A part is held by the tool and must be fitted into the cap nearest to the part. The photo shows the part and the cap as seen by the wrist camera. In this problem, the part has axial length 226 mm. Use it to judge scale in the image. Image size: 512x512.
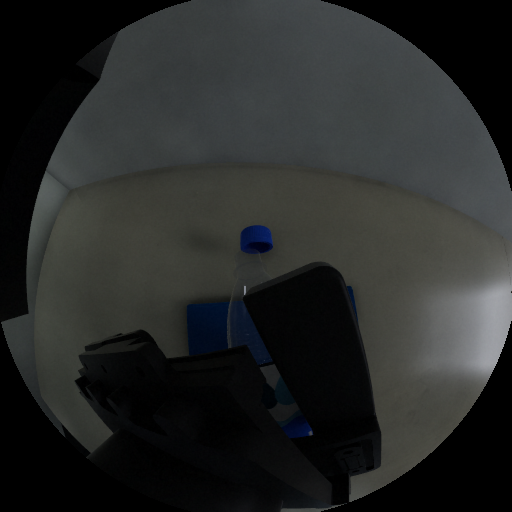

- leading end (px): (246, 256)
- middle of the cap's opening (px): (256, 247)
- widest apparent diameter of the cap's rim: 27 px
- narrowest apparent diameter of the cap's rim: 11 px
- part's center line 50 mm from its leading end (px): (258, 305)
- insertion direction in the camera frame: [-0.06, -0.93, 0.36]
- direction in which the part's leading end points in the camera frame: [-0.22, -0.81, 0.55]
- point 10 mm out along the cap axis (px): (257, 257)
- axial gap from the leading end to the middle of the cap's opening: 7.2 mm
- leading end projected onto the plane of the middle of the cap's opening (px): (246, 249)
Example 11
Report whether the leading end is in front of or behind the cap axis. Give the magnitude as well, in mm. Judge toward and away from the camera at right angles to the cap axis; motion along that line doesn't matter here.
Can't tell exactly from this view: somewhere between 2.0 mm in front and 9.0 mm behind. A closer look or another angle would help.
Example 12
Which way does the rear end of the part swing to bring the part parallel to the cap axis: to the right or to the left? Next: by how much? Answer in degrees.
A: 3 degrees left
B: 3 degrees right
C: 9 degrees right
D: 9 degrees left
D
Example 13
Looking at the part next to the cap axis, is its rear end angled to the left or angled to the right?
right
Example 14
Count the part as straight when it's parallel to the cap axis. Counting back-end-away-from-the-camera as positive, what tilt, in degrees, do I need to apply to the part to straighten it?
13 degrees
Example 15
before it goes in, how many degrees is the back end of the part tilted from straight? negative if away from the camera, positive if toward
+13°
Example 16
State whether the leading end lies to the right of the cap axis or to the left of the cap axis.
left
